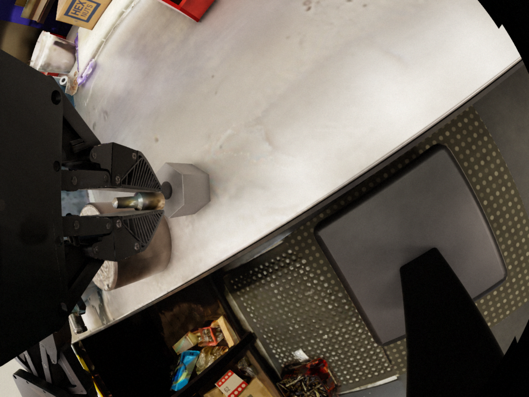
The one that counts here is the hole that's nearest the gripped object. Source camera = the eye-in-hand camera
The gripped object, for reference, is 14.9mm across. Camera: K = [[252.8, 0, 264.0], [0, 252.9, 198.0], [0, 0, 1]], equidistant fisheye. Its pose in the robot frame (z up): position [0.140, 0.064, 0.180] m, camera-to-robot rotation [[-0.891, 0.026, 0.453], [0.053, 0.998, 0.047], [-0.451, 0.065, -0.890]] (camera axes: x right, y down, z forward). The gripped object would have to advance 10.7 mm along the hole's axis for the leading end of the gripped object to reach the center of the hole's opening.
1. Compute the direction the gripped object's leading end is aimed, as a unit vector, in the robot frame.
[-0.03, 0.04, -1.00]

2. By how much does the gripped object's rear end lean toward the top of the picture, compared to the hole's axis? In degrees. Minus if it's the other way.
2

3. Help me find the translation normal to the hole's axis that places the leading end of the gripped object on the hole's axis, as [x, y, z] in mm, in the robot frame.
[2.7, -8.3, 0.0]

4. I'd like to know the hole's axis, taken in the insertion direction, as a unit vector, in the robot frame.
[0.00, 0.00, -1.00]
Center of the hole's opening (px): [166, 190]
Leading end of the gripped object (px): [159, 201]
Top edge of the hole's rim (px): [165, 181]
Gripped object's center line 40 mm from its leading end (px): [117, 202]
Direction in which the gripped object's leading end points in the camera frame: [0.48, -0.03, 0.88]
